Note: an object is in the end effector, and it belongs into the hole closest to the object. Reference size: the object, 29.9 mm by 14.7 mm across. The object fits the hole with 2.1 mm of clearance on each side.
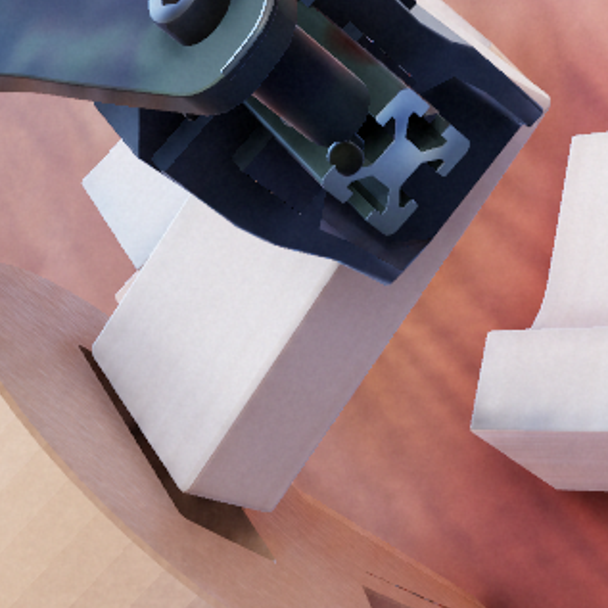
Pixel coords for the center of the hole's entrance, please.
(174, 450)

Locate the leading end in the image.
(176, 431)

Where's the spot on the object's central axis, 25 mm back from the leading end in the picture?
(282, 271)

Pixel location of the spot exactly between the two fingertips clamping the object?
(380, 132)

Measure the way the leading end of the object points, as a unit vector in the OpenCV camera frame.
[-0.53, 0.82, 0.20]

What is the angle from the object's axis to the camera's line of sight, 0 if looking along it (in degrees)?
69 degrees

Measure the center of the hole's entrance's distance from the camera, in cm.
20.9 cm

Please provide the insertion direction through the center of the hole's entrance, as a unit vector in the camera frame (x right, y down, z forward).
[-0.67, 0.73, 0.10]

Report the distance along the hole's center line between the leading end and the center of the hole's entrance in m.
0.0024 m

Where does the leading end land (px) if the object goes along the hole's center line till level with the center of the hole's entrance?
(163, 445)

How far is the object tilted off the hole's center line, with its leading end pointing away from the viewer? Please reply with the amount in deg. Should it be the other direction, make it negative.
7

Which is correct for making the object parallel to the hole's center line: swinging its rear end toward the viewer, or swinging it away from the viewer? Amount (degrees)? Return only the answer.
away, 7 degrees

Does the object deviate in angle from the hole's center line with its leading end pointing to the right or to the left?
right

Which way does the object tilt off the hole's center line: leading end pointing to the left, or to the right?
right

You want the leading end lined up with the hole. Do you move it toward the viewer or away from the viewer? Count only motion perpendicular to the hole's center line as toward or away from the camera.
away

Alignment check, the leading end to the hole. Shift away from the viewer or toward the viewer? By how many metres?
away, 0.0019 m

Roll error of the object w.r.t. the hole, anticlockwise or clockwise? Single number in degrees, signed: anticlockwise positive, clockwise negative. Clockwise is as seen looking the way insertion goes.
-1
